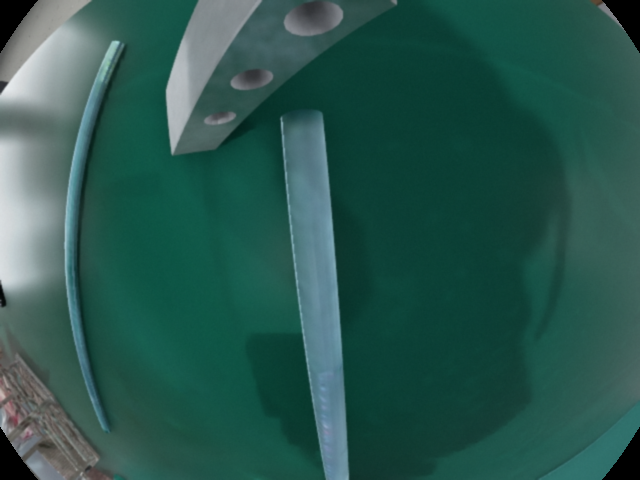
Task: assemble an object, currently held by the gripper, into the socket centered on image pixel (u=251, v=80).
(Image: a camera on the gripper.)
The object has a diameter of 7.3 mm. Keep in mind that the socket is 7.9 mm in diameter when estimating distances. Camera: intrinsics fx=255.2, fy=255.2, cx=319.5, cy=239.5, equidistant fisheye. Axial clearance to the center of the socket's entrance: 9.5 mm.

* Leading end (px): (301, 116)
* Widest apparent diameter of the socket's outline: 44 px
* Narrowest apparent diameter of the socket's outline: 19 px
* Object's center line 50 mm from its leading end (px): (325, 370)
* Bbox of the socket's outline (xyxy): [230, 69, 273, 89]
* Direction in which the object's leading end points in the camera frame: [-0.09, -0.98, -0.15]
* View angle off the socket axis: 61°
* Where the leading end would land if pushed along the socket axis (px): (292, 71)
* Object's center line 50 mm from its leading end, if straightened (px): (351, 364)

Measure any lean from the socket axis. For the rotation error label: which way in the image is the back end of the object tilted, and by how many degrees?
Left, 6°

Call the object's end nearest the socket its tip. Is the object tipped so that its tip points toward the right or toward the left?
Its tip points toward the right.

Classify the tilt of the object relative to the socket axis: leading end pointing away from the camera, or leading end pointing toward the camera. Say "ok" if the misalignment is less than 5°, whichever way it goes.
ok
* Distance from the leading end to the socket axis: 7.6 mm
